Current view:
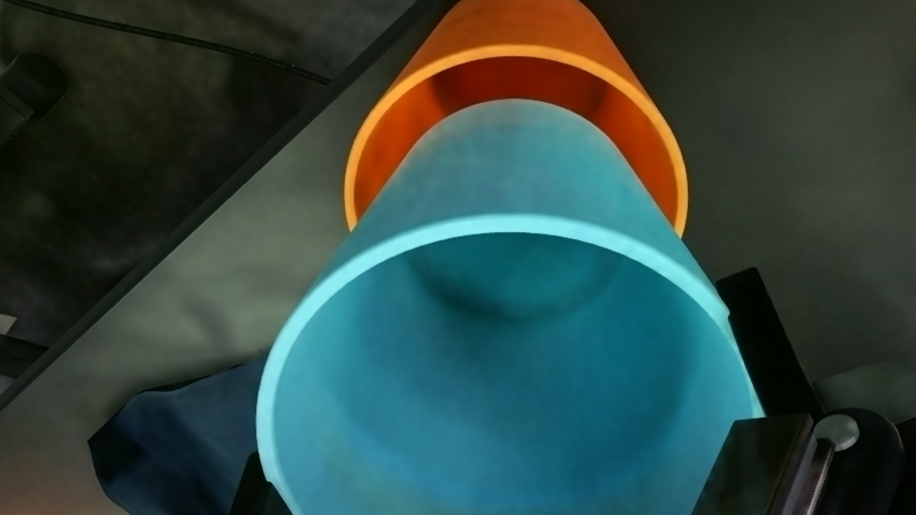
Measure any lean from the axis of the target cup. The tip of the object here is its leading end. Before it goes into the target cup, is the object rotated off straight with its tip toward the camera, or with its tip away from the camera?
It's rotated with its tip away from the camera.

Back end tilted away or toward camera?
toward

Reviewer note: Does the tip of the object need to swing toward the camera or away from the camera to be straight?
The tip needs to swing 5° toward the camera.

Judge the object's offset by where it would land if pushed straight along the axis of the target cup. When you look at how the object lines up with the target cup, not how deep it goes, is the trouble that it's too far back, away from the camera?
No

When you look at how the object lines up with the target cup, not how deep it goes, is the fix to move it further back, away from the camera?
Yes
